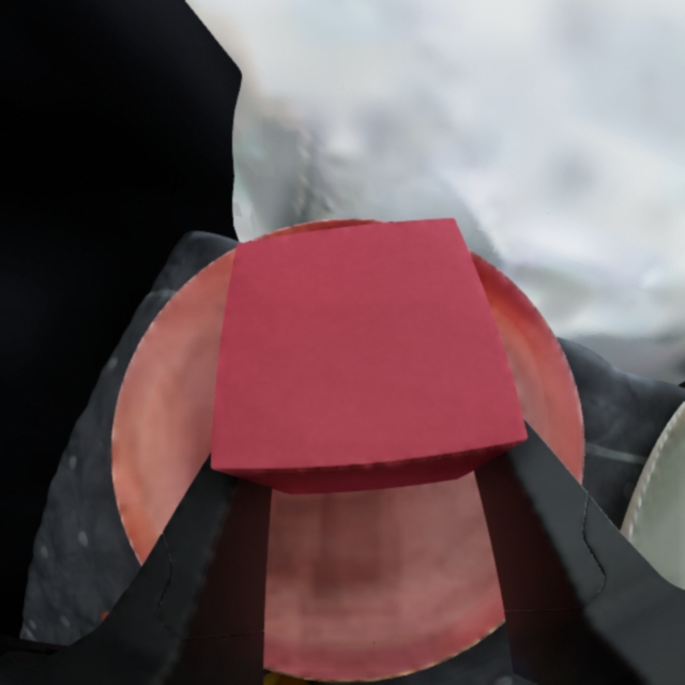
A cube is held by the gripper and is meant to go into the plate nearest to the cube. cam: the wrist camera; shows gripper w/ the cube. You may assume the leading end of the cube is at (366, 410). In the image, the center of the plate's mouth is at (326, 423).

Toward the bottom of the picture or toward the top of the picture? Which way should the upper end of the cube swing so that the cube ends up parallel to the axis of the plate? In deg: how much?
4 degrees down
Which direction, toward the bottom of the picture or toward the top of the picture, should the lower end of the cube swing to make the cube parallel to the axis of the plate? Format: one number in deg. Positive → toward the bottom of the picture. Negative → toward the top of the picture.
-4
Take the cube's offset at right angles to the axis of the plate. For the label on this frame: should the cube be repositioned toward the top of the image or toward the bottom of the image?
Bottom
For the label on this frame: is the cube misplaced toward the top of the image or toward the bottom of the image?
Top
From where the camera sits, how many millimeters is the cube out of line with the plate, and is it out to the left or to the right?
14.9 mm, to the right
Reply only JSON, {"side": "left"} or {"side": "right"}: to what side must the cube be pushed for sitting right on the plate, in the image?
{"side": "left"}
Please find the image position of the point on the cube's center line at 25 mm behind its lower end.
(362, 378)
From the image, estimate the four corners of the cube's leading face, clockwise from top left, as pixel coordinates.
(288, 348), (432, 332), (459, 478), (289, 494)
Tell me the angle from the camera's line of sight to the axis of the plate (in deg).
14
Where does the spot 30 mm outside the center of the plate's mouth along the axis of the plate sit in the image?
(308, 401)
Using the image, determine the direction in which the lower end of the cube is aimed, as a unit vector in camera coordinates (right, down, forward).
[0.11, 0.49, 0.87]
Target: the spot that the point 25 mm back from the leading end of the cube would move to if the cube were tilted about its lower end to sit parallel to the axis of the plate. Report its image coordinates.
(362, 385)
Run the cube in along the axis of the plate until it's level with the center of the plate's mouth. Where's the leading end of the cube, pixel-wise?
(368, 419)
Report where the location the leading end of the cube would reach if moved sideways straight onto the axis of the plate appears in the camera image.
(319, 414)
